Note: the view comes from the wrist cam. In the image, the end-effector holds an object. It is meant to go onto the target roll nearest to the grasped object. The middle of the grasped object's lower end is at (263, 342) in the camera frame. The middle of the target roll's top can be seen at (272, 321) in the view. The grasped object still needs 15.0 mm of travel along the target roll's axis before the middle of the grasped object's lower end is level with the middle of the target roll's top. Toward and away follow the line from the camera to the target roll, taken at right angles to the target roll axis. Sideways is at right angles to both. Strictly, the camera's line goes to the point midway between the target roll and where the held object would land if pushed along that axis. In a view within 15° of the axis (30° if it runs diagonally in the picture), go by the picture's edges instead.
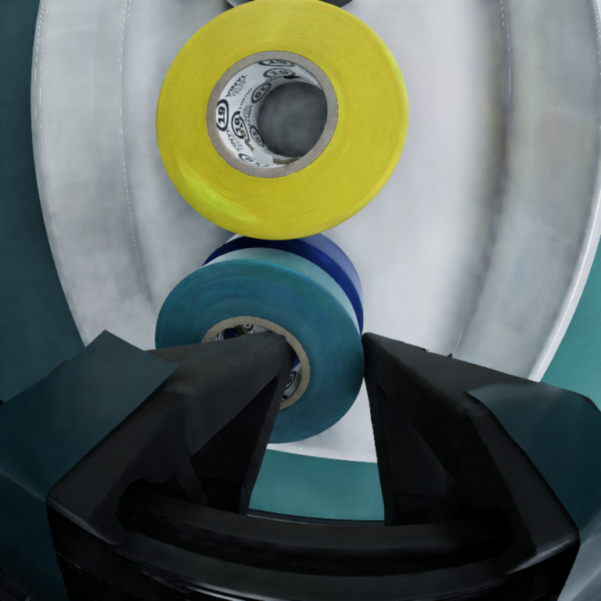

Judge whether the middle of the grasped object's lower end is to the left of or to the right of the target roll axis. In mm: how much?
right, 0.3 mm
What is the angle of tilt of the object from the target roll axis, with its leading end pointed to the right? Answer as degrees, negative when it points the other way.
-1
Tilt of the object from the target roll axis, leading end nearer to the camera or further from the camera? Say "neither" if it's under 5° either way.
further
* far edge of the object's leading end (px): (234, 404)
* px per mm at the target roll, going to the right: 2.4
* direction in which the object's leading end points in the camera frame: [0.09, -0.35, 0.93]
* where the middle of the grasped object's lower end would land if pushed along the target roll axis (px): (273, 321)
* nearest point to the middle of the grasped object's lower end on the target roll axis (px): (262, 342)
